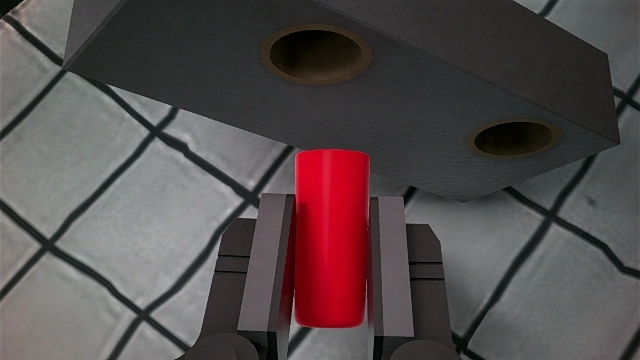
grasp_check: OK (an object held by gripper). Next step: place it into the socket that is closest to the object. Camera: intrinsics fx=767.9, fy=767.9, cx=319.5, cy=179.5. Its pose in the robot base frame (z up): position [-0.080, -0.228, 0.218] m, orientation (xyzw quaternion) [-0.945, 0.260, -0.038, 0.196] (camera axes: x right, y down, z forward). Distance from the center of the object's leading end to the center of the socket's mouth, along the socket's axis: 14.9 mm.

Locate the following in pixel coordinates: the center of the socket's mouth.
(316, 56)
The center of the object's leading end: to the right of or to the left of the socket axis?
Right
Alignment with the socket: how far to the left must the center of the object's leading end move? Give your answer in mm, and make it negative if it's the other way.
3.9
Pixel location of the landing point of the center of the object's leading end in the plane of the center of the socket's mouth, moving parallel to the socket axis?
(333, 95)
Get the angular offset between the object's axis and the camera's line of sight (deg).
80
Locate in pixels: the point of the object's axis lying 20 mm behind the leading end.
(330, 247)
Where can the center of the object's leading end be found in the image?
(332, 155)
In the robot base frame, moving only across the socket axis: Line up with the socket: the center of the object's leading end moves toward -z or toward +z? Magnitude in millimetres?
16.3 mm +z
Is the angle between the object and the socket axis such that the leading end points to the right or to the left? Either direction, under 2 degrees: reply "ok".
ok
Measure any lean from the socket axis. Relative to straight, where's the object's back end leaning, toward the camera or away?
It's leaning away from the camera.
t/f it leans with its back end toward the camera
false
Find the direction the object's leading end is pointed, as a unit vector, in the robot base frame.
[0.51, 0.82, 0.26]
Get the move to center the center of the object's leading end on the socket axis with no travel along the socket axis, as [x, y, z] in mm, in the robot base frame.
[-2.9, 1.8, 16.3]
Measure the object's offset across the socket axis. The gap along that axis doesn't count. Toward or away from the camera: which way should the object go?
Toward the camera
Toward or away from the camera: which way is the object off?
Away from the camera
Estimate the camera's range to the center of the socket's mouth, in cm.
16.0 cm
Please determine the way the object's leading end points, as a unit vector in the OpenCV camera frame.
[0.02, -0.99, 0.14]
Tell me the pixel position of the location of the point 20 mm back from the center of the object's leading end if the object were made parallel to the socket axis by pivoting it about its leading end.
(331, 243)
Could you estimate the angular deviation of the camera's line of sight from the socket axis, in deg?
58
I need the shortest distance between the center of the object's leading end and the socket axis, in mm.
16.7
